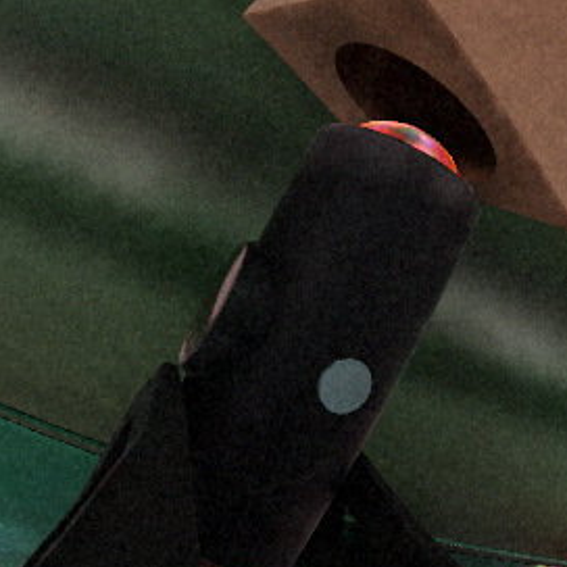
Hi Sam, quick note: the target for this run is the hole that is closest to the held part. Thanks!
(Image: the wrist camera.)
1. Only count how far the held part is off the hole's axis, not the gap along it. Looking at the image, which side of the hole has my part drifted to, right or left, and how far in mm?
Right, 3.8 mm
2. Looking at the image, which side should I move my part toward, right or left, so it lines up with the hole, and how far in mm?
Left, 3.8 mm
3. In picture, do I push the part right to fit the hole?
No
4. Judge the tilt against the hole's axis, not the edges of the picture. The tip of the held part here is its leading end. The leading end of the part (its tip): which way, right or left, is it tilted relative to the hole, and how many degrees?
Left, 12°
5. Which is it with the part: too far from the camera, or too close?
Too far from the camera, 3.2 mm.
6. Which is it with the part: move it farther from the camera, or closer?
Move it closer to the camera, 3.2 mm.
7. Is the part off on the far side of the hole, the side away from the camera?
Yes
